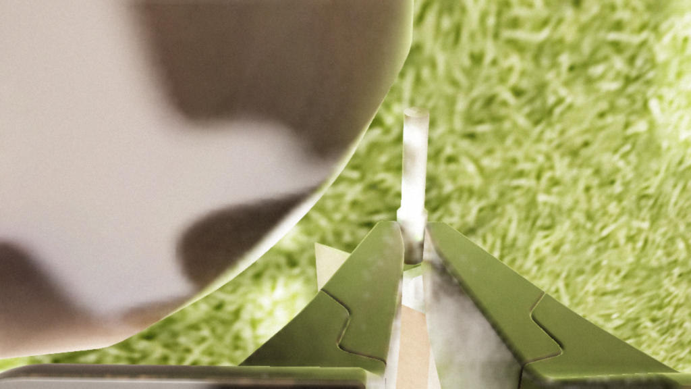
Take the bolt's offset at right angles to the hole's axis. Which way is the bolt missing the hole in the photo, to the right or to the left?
It's missing it to the left.
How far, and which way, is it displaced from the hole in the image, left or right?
4.2 mm left
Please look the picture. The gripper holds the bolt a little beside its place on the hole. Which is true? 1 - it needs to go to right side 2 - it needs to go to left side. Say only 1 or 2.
1
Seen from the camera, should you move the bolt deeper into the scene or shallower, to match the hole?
Shallower
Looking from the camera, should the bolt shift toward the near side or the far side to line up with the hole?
Near side
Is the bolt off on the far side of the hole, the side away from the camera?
Yes
